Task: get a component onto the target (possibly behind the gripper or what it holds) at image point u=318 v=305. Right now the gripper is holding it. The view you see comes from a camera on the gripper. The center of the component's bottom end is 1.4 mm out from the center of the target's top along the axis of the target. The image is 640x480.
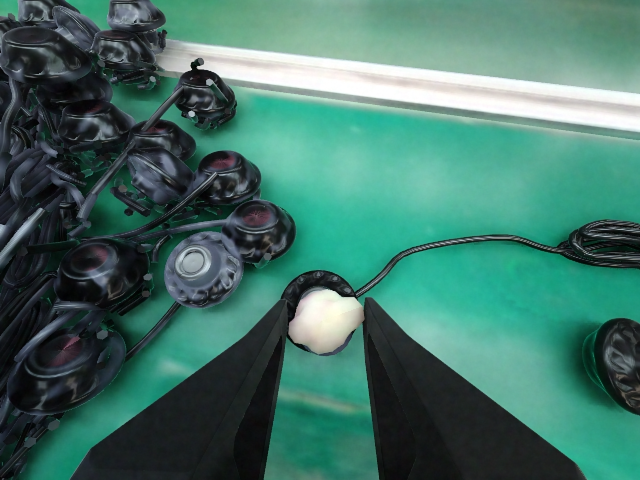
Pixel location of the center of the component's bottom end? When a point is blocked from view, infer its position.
[324, 325]

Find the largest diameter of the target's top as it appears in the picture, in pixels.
41 px

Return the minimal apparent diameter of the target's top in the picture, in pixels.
40 px

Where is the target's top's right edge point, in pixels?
[338, 305]

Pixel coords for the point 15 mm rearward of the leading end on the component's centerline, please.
[324, 322]

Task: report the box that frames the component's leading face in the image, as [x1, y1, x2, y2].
[296, 297, 353, 356]

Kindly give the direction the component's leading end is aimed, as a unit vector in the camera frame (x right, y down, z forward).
[0.02, 0.38, 0.93]

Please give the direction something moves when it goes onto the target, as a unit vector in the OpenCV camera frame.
[0.02, 0.37, 0.93]

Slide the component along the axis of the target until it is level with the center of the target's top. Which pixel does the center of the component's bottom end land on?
[324, 325]

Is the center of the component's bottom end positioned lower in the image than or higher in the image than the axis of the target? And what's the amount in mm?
lower, 8.8 mm

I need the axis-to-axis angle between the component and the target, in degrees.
0.5°
